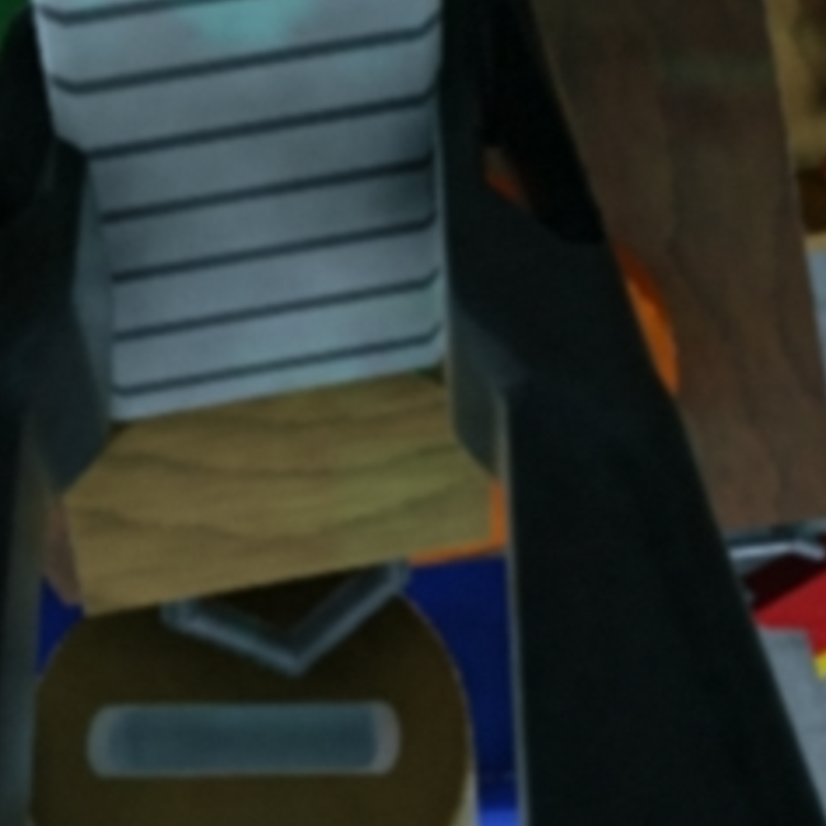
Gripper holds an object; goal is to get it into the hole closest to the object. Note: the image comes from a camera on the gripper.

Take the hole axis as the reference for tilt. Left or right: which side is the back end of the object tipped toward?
Right
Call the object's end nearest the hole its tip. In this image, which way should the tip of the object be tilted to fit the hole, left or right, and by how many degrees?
Right, 3.7 degrees
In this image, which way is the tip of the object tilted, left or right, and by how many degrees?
Left, 3.7 degrees
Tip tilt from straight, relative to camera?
9.0° toward the camera.
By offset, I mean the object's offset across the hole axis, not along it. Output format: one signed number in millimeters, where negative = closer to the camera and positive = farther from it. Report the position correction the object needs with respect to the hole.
-4.3
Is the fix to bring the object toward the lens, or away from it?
Toward the lens, 4.3 mm.
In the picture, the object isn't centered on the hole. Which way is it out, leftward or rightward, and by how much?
Rightward, 5.0 mm
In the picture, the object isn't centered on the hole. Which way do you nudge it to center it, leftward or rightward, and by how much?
Leftward, 5.0 mm
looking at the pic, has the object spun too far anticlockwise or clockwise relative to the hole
anticlockwise
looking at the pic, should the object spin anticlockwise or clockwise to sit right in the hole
clockwise
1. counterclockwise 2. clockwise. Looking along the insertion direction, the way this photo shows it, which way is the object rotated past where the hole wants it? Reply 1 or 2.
1
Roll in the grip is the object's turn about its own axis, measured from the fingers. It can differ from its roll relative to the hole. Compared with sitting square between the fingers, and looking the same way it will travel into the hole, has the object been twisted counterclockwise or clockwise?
counterclockwise
